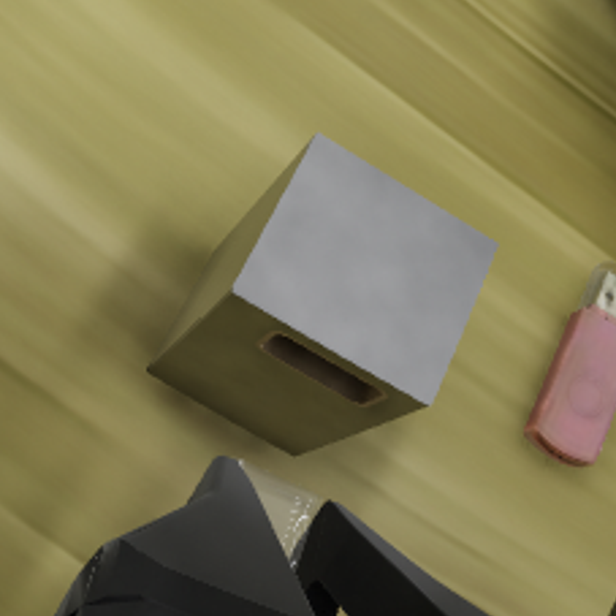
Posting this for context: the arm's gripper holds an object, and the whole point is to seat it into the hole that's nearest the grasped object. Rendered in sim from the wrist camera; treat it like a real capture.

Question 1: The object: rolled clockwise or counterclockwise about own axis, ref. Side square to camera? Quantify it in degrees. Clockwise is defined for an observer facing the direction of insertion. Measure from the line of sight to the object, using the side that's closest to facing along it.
23° clockwise

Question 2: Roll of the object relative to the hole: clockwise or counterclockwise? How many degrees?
8° clockwise

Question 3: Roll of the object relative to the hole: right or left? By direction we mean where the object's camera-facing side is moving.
right

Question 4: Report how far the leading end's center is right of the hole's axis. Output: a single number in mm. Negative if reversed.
0.6

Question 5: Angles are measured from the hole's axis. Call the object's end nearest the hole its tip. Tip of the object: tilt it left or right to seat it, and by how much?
Right by 7°

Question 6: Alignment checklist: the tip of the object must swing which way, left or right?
right

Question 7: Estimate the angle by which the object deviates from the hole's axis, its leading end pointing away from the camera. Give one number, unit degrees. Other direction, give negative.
2

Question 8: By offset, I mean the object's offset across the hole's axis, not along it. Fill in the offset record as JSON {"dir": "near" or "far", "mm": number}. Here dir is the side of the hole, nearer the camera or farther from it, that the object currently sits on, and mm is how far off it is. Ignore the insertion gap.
{"dir": "near", "mm": 2.0}

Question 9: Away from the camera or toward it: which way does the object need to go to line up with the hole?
away

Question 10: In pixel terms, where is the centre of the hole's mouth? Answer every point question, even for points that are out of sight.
(321, 370)

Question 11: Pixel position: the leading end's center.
(270, 479)

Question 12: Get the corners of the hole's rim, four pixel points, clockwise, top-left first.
(258, 347), (279, 332), (386, 393), (359, 405)

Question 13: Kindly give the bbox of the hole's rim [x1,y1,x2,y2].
[258, 332, 386, 405]

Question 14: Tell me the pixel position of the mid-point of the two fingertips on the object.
(262, 511)

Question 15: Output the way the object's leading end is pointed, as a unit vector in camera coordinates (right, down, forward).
[0.31, -0.75, 0.58]

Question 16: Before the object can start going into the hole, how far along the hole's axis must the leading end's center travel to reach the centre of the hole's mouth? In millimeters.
21.0 mm

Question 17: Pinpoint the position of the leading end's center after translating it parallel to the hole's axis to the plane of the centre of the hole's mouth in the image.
(325, 368)

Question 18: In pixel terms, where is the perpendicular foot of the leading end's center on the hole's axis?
(266, 480)
